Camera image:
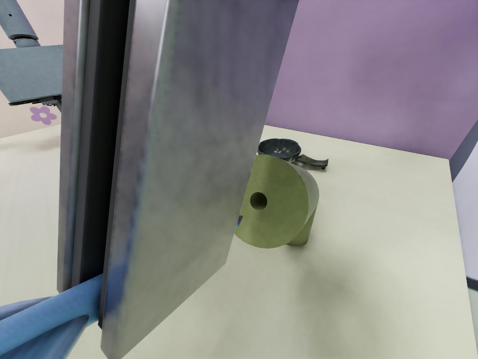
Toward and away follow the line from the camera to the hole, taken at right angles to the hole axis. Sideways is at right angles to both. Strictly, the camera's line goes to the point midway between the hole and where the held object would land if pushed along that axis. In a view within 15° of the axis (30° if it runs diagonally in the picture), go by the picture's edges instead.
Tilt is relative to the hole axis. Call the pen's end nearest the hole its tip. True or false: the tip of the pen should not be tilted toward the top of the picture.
True

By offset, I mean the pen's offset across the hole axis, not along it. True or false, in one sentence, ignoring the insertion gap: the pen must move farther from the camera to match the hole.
False, it must not move farther from the camera.

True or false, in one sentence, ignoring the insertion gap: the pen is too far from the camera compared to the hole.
True, it is too far from the camera.

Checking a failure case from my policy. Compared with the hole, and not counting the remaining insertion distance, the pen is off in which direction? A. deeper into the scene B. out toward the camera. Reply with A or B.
A

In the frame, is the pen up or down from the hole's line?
It's down from the line in the frame.

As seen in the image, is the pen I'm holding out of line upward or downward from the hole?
downward
